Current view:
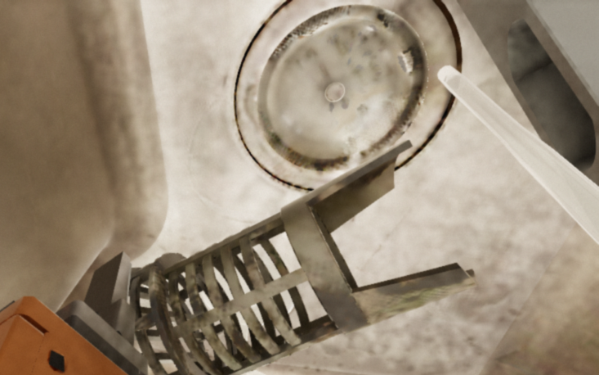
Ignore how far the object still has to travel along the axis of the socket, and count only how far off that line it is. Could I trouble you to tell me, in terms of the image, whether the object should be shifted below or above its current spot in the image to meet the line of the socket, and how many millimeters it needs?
Above, 20.7 mm
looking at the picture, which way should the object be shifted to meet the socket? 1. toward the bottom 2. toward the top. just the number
2
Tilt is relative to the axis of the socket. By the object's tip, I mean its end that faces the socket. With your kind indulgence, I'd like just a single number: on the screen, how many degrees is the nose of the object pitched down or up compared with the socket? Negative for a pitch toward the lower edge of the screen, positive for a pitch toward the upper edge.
+4.1°
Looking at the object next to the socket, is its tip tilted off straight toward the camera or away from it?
Its tip is tilted off away from the camera.
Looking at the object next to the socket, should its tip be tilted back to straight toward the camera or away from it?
Its tip should be tilted back toward the camera.
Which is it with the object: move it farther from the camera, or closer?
Move it farther from the camera, 20.4 mm.
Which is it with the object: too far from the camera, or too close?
Too close to the camera, 20.4 mm.
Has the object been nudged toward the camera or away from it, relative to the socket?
Toward it
